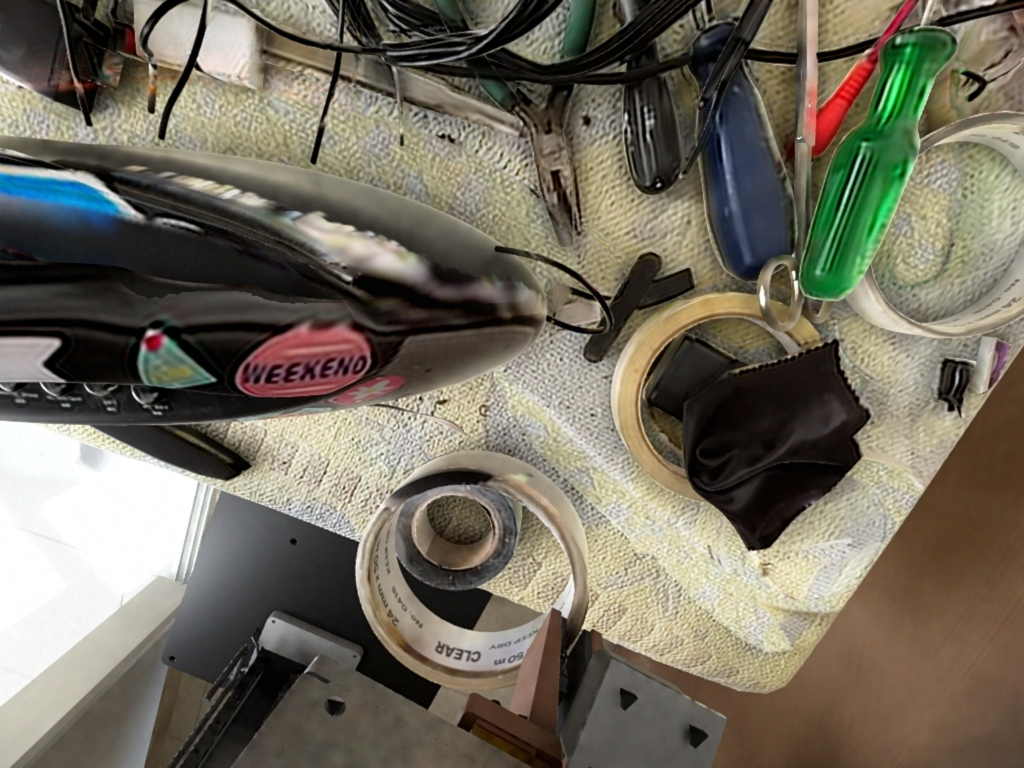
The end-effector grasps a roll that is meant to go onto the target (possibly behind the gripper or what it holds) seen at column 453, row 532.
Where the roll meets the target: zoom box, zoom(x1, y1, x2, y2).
zoom(320, 380, 690, 750)
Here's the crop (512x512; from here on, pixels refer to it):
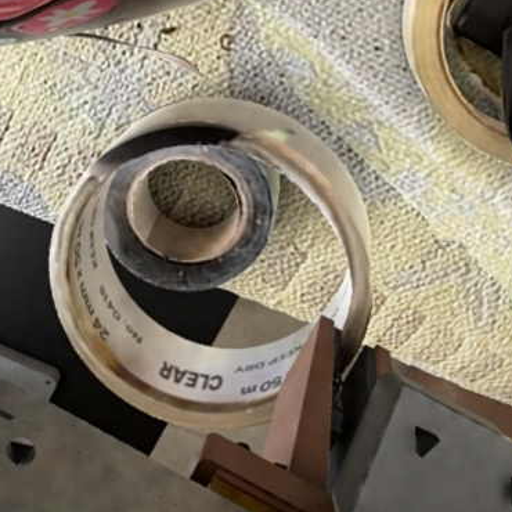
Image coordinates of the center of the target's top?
(185, 210)
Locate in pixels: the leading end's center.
(225, 233)
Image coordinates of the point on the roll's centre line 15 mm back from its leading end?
(216, 256)
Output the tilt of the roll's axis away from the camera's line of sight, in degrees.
29
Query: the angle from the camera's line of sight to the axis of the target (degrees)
33
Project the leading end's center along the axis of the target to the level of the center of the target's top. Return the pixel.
(233, 185)
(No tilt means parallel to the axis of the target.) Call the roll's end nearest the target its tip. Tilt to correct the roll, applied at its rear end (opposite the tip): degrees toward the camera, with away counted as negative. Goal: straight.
-5°
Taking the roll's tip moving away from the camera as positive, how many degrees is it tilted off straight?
5°
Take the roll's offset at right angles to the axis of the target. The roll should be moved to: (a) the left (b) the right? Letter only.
a
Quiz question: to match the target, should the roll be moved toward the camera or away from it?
Away from it
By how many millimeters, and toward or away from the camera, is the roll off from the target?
15 mm toward the camera.
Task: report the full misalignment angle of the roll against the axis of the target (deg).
7
